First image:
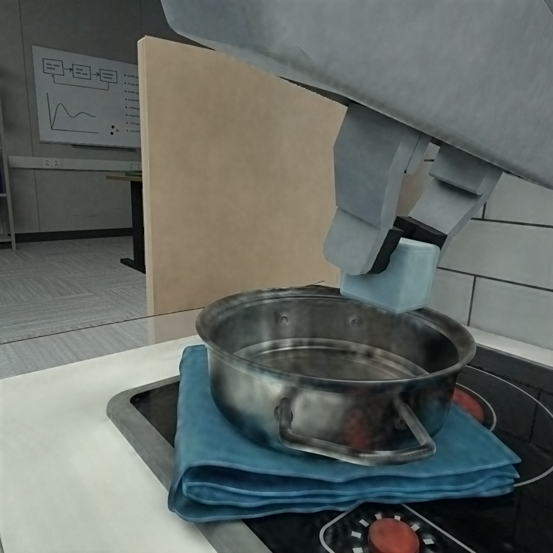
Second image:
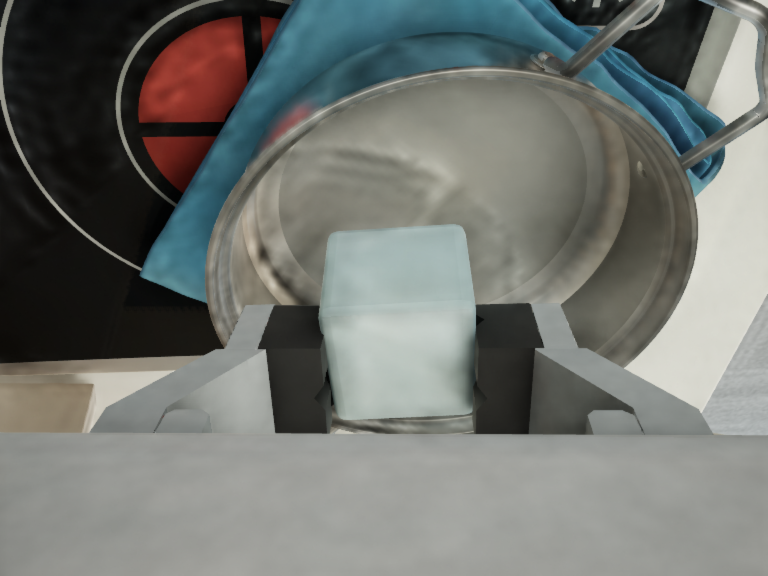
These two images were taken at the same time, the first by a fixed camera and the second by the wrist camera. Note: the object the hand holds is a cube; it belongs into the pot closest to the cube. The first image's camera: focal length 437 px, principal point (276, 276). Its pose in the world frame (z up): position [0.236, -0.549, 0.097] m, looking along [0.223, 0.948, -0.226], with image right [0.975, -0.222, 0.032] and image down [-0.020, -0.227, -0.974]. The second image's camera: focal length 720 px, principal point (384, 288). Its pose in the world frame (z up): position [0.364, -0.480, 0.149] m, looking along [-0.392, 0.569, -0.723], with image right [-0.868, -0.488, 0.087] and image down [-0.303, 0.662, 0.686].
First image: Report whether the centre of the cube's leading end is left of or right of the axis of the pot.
Right
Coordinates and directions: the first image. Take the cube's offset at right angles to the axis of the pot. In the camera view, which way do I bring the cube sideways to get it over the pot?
To the left
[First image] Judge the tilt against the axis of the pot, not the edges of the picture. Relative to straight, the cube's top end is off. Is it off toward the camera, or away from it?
away
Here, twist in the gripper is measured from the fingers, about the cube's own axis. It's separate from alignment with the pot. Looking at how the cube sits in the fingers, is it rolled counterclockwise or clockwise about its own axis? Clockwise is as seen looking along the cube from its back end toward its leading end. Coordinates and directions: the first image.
Counterclockwise
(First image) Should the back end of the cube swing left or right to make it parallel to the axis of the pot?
Left
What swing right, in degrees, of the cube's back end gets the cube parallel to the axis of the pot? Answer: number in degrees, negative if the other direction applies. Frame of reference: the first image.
-7
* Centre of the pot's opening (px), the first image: (331, 321)
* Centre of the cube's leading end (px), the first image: (382, 301)
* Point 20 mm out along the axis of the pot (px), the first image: (334, 269)
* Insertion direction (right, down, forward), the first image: [-0.03, 0.97, 0.23]
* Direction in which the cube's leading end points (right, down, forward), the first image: [-0.16, 0.96, 0.22]
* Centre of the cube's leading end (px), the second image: (399, 278)
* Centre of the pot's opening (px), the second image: (453, 294)
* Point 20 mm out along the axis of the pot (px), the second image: (470, 368)
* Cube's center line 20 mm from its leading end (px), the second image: (401, 355)
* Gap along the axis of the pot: 9 mm
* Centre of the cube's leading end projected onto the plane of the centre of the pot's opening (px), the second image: (395, 247)
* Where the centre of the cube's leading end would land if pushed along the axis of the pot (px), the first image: (380, 324)
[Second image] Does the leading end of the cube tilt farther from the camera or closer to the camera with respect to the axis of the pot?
Farther
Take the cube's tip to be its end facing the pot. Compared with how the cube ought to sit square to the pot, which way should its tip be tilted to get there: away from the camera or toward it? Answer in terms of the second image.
Toward it
